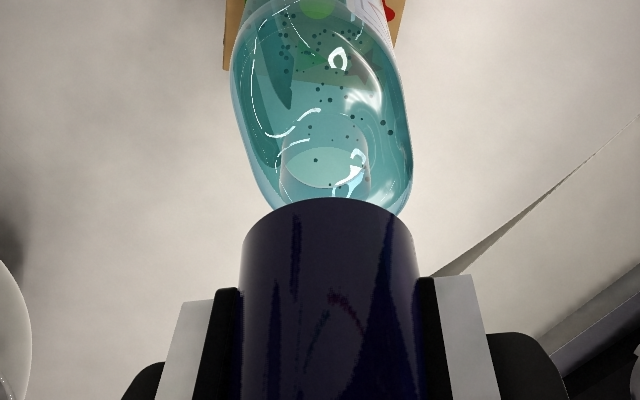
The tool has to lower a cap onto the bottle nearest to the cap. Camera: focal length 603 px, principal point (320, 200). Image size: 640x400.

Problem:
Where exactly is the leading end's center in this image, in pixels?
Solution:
(327, 254)
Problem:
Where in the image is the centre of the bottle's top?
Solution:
(322, 152)
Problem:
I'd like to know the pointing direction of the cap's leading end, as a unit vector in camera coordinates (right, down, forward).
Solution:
[-0.03, -0.73, 0.68]
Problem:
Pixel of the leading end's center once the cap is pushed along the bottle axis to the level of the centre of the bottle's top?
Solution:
(324, 127)
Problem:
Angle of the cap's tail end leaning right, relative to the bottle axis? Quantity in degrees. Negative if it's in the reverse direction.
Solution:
1
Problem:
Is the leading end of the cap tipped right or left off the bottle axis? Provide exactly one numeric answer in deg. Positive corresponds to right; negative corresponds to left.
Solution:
-1
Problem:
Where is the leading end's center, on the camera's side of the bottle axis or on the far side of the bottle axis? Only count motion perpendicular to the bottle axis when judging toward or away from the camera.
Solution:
camera's side
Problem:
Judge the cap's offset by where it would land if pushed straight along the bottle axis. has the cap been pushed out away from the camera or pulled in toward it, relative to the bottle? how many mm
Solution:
pulled in toward the camera, 5 mm
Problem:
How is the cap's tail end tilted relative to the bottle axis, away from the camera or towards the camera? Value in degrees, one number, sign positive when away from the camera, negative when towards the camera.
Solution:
9
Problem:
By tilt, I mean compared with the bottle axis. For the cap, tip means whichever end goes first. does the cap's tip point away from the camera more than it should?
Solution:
no
